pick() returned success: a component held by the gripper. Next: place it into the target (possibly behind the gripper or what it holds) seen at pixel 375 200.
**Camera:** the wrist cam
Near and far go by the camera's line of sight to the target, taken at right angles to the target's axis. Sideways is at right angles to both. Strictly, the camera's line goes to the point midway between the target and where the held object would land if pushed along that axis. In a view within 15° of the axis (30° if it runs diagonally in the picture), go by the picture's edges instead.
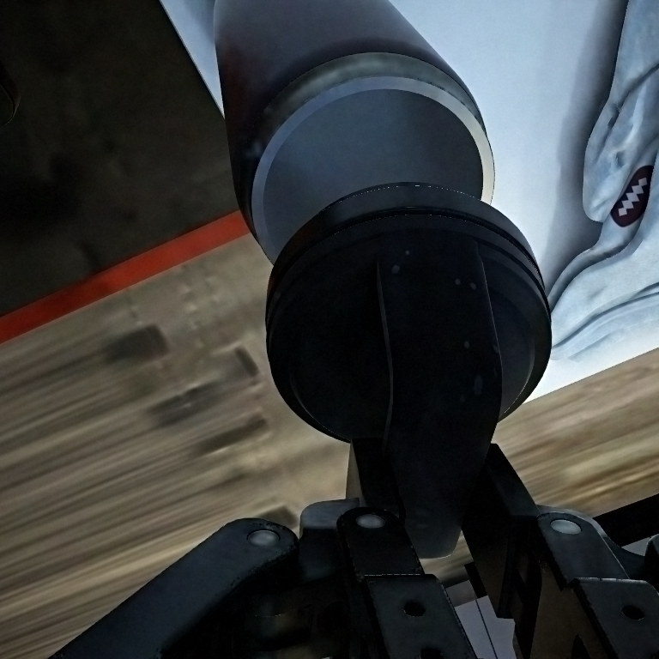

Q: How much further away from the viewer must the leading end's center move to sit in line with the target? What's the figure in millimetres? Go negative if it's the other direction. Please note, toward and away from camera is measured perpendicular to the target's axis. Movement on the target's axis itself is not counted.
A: -13.5
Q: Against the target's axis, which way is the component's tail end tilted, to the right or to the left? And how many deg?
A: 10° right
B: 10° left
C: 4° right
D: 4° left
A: B
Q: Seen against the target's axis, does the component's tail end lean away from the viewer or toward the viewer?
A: away
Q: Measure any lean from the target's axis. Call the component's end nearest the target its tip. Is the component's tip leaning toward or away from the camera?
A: It's leaning toward the camera.
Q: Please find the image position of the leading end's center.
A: (399, 284)
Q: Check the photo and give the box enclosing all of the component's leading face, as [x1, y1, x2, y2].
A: [281, 181, 518, 367]
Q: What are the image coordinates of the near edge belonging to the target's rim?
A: (331, 100)
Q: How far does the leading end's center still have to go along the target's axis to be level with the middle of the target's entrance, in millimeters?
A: 27.4 mm
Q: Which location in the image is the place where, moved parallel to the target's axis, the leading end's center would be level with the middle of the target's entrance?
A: (379, 238)
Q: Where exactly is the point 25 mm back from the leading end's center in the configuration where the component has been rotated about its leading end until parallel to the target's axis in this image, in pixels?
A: (421, 335)
